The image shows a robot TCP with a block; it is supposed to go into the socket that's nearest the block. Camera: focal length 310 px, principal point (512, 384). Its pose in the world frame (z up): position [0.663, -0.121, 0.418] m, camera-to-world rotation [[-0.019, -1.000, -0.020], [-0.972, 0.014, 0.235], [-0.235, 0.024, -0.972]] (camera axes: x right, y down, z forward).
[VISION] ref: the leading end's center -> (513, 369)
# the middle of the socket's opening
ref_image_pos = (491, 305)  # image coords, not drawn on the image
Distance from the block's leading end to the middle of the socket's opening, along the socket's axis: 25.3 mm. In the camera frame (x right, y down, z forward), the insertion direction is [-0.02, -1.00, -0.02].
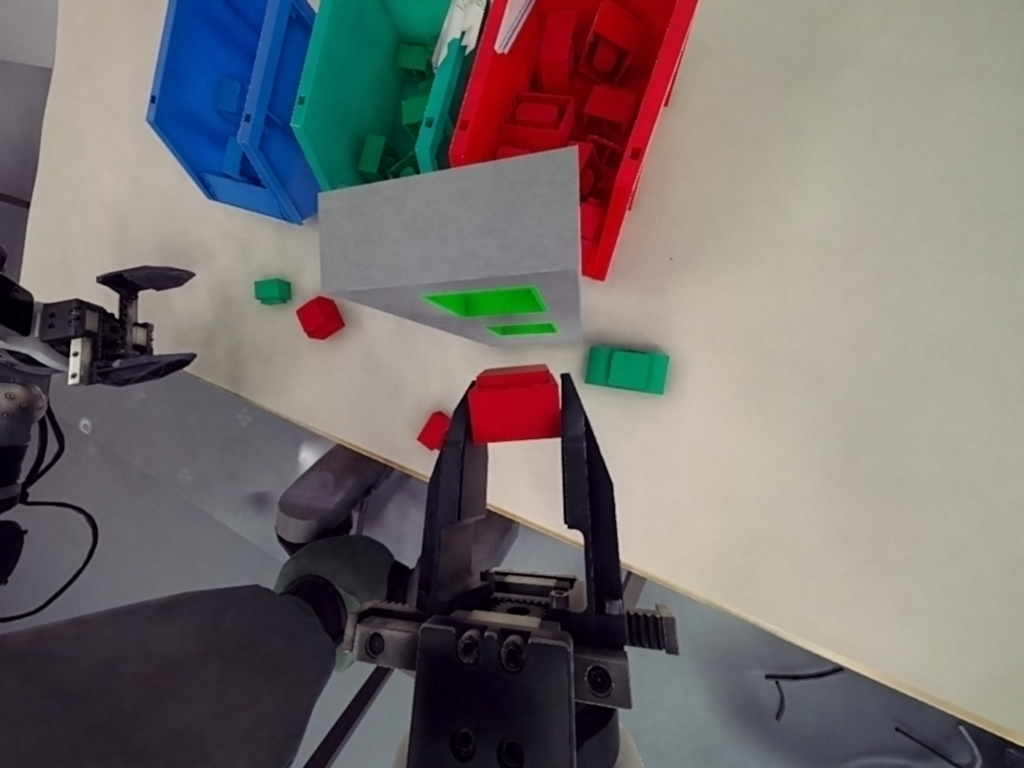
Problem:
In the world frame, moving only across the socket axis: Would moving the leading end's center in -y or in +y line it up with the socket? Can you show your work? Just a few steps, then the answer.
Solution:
Move right ≈ -8.1 mm, along [0.00, -0.97, -0.26]
Move away from the camera ≈ 2.8 mm, along [0.00, 0.26, -0.97]
y: -8.1 × -0.97 + 2.8 × 0.26 = 8.6 mm
So: +y
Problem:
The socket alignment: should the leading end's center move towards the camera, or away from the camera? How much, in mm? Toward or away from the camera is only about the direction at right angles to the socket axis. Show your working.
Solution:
Leading end at (513, 369), socket at (491, 305)
Gap along the axis ≈ 25.3 mm
Pushed straight in, it lands at (512, 303)
Its miss has a component of 1.8 px towards the camera
Scale that way ≈ 0.62 px/mm
Offset = 1.8 / 0.62 = 2.9 mm
So: 2.9 mm away
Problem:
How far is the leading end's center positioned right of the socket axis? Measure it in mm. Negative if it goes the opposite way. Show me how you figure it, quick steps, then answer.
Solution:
Leading end at (513, 369), socket at (491, 305)
Gap along the axis ≈ 25.3 mm
Pushed straight in, it lands at (512, 303)
Its miss has a component of 20.9 px right
Scale that way ≈ 2.59 px/mm
Offset = 20.9 / 2.59 = 8.1 mm
So: 8.1
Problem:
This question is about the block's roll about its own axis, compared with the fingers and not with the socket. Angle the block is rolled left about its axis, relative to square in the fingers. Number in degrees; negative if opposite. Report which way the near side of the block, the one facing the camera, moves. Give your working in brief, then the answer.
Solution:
Across its leading end, its midline runs from (479, 372) to (548, 366)
Square in the fingers, that would run from (481, 371) to (548, 367)
So it's rolled about 10° right
So: -10
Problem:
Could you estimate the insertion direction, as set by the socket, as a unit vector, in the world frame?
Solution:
[1.00, 0.00, 0.00]
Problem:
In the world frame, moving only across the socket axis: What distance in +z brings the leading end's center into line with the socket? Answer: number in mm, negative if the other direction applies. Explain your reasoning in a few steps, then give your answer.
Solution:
Move right ≈ -8.1 mm, along [0.00, -0.97, -0.26]
Move away from the camera ≈ 2.8 mm, along [0.00, 0.26, -0.97]
z: -8.1 × -0.26 + 2.8 × -0.97 = -0.6 mm
So: -0.6
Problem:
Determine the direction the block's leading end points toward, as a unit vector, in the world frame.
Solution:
[0.99, 0.04, 0.15]
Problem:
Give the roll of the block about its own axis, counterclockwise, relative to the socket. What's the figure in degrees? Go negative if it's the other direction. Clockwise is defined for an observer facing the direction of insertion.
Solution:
-9
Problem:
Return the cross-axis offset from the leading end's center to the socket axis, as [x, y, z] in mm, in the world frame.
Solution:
[0.0, 8.5, -0.6]
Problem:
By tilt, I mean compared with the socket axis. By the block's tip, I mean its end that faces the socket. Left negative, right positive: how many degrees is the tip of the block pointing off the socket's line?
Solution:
-5°
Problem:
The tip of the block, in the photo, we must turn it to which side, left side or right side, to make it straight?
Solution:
right
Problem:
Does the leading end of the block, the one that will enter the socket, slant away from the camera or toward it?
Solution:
toward
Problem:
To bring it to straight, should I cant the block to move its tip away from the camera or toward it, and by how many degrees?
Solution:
Tip away from the camera, 8°
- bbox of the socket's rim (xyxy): [426, 288, 543, 316]
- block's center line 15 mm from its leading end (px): (517, 407)
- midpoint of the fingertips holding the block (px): (519, 381)
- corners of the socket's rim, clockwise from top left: (426, 297), (529, 288), (543, 311), (465, 316)
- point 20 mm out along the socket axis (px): (492, 356)
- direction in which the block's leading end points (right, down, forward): [-0.10, -0.98, -0.16]
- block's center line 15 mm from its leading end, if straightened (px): (514, 408)
